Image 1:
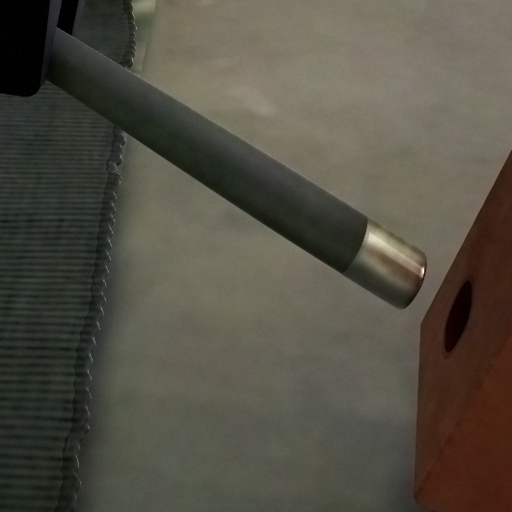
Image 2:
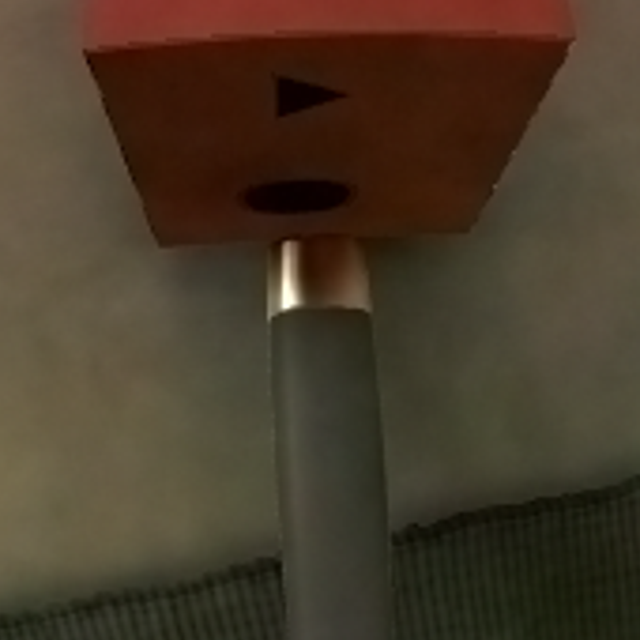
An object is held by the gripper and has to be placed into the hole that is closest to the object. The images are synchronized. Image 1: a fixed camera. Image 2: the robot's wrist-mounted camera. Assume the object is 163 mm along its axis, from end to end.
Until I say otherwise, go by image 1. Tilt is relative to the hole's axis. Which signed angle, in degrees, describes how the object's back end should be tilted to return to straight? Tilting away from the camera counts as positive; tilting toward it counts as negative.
+4°
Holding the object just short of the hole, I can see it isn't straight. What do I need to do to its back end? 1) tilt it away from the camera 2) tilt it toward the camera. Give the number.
1
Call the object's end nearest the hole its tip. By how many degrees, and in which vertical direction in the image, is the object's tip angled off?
8° down
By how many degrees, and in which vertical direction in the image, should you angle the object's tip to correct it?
8° up
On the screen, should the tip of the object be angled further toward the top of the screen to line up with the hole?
Yes
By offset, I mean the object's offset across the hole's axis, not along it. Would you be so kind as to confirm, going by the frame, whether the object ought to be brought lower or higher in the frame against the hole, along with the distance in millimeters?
Lower, 3 mm
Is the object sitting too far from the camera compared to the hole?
No
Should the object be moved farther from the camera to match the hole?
Yes
